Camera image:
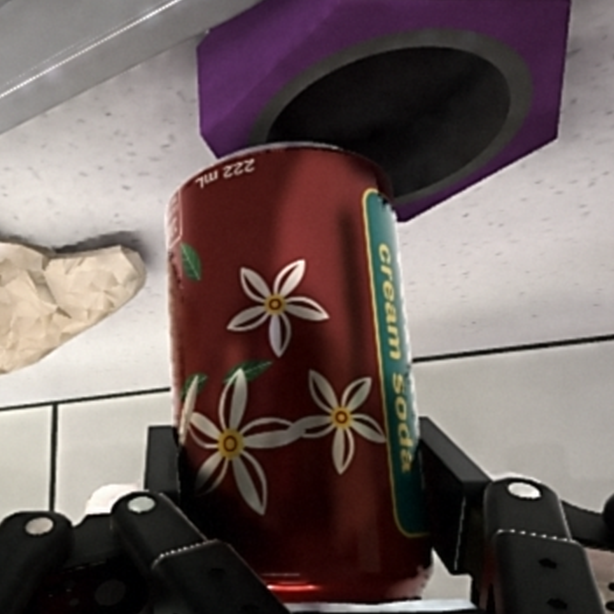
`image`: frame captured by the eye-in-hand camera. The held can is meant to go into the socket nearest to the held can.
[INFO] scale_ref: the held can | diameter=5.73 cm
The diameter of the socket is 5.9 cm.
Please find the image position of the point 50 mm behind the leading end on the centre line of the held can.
(287, 378)

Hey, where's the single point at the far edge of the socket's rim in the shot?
(379, 201)

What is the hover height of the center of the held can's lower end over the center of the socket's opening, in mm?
10.7 mm

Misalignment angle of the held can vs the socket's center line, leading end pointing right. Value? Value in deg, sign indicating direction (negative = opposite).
1.1

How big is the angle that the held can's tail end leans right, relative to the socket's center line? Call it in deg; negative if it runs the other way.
-1.1

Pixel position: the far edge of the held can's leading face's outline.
(284, 228)

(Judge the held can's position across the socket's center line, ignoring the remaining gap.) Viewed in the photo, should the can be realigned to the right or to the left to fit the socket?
Right

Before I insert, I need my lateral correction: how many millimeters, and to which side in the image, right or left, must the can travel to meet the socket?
27.7 mm, right

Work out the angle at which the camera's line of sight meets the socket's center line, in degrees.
54.0 deg

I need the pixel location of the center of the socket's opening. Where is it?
(380, 138)

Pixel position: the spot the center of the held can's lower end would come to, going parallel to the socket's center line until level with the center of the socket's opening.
(271, 155)

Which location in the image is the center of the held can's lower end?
(273, 190)

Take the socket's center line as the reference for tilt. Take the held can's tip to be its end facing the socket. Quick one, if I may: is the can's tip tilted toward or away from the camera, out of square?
Toward
